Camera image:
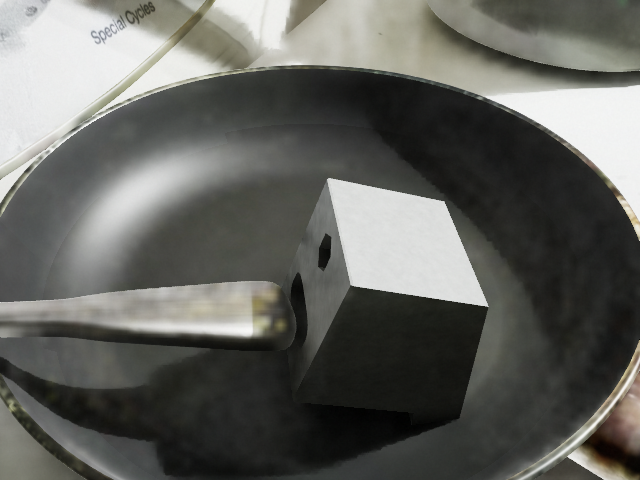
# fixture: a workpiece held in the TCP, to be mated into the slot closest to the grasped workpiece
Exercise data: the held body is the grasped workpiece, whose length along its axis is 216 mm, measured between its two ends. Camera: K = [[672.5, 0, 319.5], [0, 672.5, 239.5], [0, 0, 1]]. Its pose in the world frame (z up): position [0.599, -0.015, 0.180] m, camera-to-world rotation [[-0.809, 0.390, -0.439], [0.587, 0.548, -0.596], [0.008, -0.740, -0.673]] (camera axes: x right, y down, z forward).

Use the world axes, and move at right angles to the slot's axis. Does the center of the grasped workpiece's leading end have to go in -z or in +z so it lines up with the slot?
+z
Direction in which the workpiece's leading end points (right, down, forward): [0.93, 0.02, 0.36]
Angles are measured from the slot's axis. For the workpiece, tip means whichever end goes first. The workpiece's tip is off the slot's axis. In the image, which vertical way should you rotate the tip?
Down
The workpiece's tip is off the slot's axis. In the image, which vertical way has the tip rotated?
Up
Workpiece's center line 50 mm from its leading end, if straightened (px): (111, 290)
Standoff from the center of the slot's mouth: 0.8 mm
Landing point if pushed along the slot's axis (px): (296, 315)
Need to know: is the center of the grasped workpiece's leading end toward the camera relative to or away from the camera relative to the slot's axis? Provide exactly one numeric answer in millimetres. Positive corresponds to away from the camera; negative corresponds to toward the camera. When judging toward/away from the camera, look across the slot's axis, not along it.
1.6
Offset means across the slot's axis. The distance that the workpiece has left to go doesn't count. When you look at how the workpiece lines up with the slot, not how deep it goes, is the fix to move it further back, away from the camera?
No
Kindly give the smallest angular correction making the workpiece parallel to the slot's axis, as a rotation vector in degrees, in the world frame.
[0, -4, -7]
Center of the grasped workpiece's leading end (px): (293, 314)
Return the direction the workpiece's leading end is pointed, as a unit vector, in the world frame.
[-0.90, 0.34, -0.25]
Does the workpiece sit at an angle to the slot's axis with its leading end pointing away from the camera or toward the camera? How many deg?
Away, 3°
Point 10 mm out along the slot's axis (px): (264, 304)
